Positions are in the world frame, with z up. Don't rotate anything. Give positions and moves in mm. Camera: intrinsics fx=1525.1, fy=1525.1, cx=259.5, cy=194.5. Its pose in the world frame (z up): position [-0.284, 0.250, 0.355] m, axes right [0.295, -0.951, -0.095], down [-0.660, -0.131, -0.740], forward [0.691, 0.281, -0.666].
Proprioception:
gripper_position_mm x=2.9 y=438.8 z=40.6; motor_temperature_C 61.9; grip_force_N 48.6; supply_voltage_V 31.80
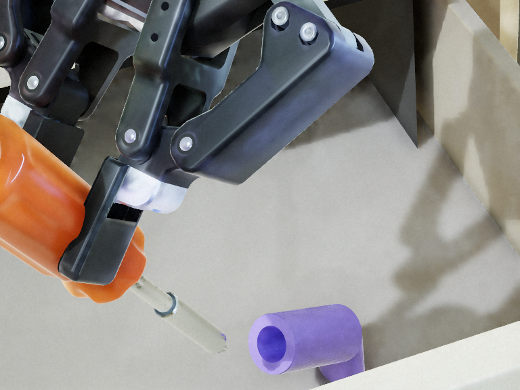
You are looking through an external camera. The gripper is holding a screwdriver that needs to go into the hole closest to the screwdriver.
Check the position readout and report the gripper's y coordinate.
438.8 mm

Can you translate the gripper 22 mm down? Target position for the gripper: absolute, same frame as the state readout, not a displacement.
x=2.9 y=438.8 z=18.6
